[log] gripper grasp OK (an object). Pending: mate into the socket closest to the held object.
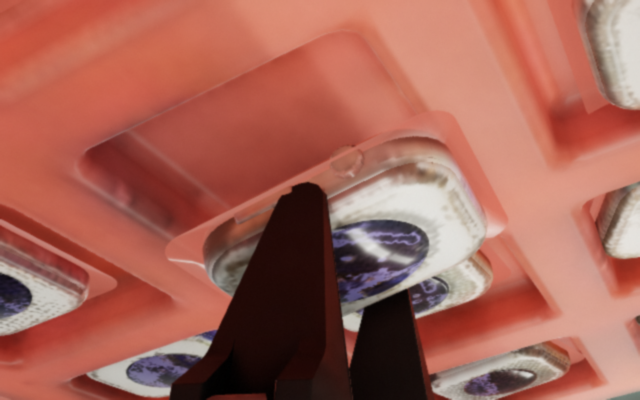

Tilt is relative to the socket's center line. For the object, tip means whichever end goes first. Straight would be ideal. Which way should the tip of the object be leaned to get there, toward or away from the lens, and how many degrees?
Toward the lens, 2.3°
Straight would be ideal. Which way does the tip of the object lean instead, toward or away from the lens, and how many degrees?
Away from the lens, 2.3°
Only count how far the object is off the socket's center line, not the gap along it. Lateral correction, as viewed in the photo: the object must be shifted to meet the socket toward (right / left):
Left
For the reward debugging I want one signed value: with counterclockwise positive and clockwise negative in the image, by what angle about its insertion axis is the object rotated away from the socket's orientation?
-3.2°
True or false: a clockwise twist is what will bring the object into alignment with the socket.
False
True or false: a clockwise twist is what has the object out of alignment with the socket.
True
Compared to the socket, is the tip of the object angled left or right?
Left.
